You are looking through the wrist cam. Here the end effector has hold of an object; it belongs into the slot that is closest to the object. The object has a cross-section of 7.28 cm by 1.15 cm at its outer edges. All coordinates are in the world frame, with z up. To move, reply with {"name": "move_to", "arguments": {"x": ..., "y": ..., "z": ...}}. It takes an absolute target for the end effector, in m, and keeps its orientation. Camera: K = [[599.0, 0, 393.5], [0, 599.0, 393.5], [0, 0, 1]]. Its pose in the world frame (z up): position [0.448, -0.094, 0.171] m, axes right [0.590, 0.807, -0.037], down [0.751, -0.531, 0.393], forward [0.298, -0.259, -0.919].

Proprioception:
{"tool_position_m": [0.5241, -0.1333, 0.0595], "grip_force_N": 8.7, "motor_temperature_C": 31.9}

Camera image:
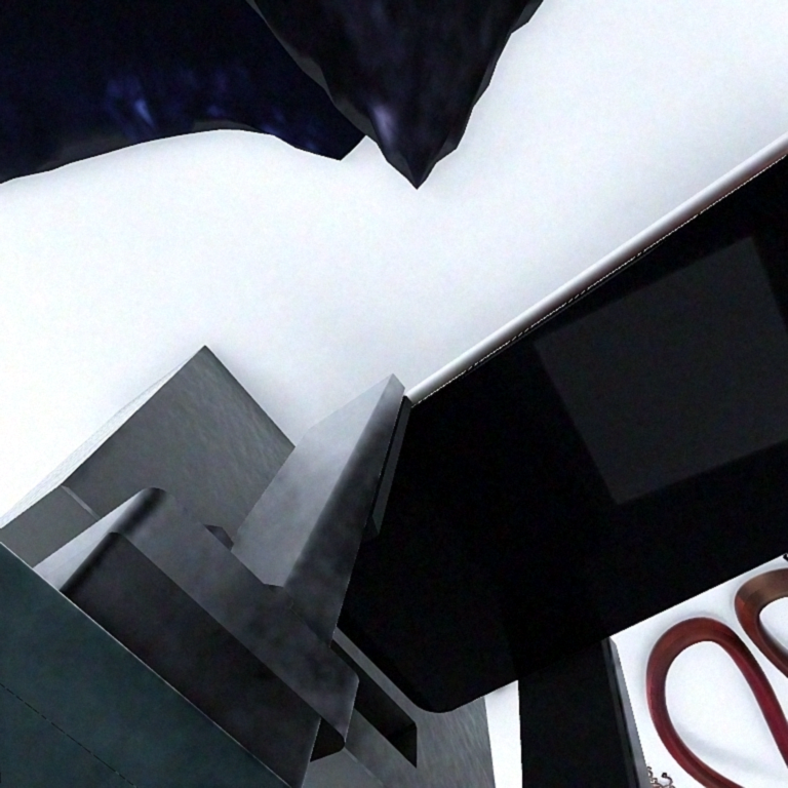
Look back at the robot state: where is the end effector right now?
[0.5241, -0.1333, 0.0595]
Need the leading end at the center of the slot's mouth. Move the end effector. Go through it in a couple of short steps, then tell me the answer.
Now at [0.5241, -0.1333, 0.0595]
Move by [0.0053, -0.0076, 0.0057]
x: 0.5241 + 0.0053 = 0.5294
y: -0.1333 - 0.0076 = -0.1409
z: 0.0595 + 0.0057 = 0.0652
Answer: {"name": "move_to", "arguments": {"x": 0.5294, "y": -0.1409, "z": 0.0652}}
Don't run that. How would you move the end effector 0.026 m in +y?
{"name": "move_to", "arguments": {"x": 0.5241, "y": -0.1073, "z": 0.0595}}
